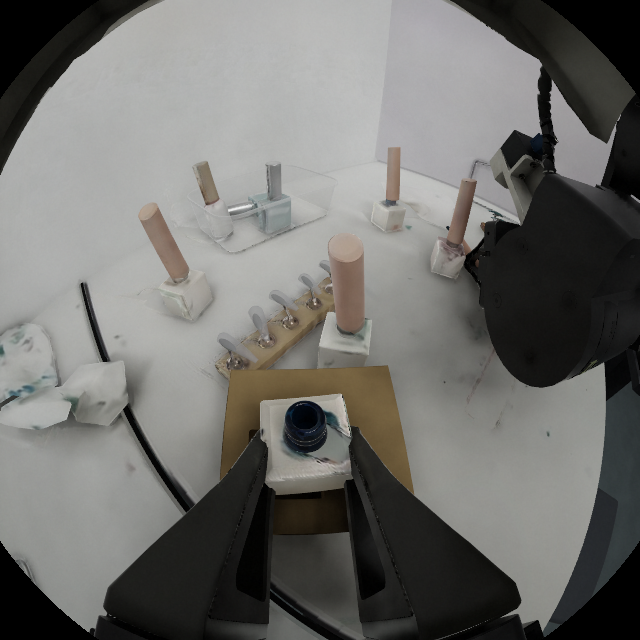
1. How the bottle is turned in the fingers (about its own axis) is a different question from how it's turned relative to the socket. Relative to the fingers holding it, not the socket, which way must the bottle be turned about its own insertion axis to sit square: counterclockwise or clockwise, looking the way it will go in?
Clockwise
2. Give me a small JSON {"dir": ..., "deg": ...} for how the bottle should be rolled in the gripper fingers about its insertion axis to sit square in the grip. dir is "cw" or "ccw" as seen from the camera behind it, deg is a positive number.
{"dir": "cw", "deg": 6}
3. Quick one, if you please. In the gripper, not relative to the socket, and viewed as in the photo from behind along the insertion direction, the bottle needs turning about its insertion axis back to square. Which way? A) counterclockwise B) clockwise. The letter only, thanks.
B
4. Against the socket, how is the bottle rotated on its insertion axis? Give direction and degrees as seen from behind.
Anticlockwise 4°
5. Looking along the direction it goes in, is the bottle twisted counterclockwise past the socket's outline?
Yes.
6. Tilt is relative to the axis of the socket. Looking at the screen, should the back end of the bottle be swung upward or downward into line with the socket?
downward
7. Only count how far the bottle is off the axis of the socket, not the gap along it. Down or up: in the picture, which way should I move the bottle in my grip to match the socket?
down
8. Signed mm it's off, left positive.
-10 mm
